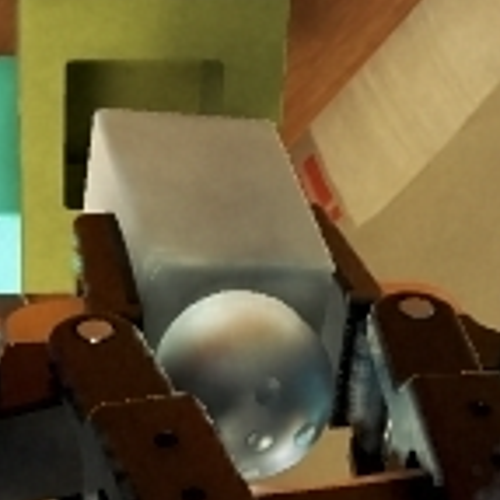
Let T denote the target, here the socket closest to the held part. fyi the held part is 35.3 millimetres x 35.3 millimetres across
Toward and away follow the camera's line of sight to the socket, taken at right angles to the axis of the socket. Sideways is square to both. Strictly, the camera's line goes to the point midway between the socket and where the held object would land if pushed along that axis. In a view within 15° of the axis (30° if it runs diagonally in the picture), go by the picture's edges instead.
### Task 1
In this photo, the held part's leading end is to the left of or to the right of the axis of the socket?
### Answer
Right

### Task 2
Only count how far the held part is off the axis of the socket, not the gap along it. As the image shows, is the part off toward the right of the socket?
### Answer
Yes

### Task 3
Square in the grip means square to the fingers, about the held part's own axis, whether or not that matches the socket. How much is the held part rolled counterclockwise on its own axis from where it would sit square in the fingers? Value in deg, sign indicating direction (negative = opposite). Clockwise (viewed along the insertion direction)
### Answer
-6.1

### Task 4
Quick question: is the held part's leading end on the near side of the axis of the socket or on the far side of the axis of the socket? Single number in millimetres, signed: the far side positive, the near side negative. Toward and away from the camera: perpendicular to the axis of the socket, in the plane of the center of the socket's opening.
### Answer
0.8

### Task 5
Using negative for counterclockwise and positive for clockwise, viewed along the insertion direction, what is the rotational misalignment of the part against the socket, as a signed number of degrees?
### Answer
+4.9°

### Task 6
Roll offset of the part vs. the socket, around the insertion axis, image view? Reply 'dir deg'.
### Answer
cw 4.9

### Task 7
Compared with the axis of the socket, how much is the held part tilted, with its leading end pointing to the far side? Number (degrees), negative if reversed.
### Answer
-0.7

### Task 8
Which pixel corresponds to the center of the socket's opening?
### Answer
[143, 136]

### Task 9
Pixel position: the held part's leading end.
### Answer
[173, 197]

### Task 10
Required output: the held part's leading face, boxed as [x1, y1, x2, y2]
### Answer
[75, 105, 274, 281]

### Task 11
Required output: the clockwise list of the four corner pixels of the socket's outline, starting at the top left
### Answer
[64, 60], [224, 60], [215, 208], [63, 209]

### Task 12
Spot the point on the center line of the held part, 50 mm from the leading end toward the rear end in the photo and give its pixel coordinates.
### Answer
[220, 327]

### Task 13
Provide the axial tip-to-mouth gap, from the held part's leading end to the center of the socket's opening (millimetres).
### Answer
35.7 mm

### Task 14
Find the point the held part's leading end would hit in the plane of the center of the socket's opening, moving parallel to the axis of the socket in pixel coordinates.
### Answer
[152, 136]
